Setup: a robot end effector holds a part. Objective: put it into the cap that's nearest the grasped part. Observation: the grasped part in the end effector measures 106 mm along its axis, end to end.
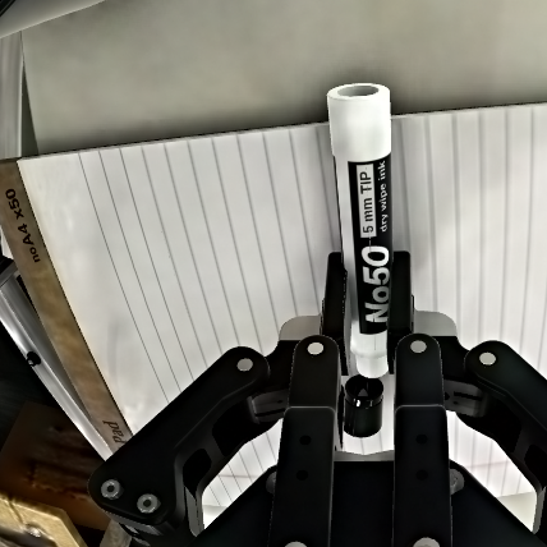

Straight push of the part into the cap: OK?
No. Tilt the part's rear end 6 degrees right and 2 degrees farther from the camera, pivoting on its leading end. Move the part 2.6 mm left and 1.4 mm farther from the camera. Then push it straight in.
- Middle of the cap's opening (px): [364, 386]
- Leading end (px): [372, 366]
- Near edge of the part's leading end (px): [372, 378]
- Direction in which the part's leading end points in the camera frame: [0.07, 0.91, 0.41]
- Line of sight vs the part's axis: 44 degrees
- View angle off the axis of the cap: 44 degrees
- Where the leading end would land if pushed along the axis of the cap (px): [370, 389]
